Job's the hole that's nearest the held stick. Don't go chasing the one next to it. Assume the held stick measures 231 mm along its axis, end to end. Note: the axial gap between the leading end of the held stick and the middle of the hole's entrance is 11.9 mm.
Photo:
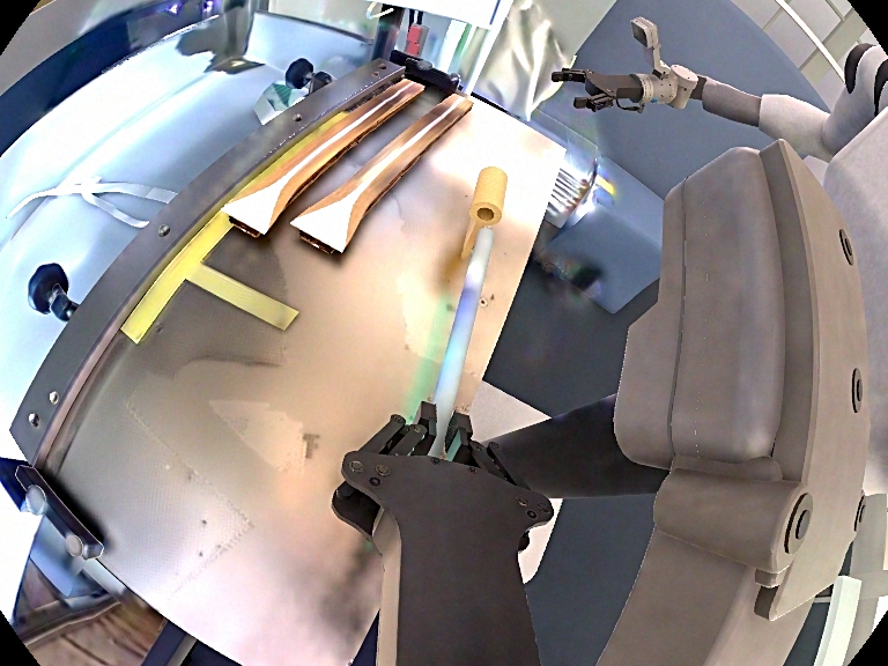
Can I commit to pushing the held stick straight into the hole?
No. Shift the held stick 3 mm left and 9 mm to the near side. Then guide it straight in.
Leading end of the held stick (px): [486, 234]
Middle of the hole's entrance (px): [485, 214]
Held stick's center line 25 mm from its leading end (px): [480, 258]
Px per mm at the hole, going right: 1.3
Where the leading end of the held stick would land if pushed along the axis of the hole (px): [488, 223]
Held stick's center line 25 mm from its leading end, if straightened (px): [481, 258]
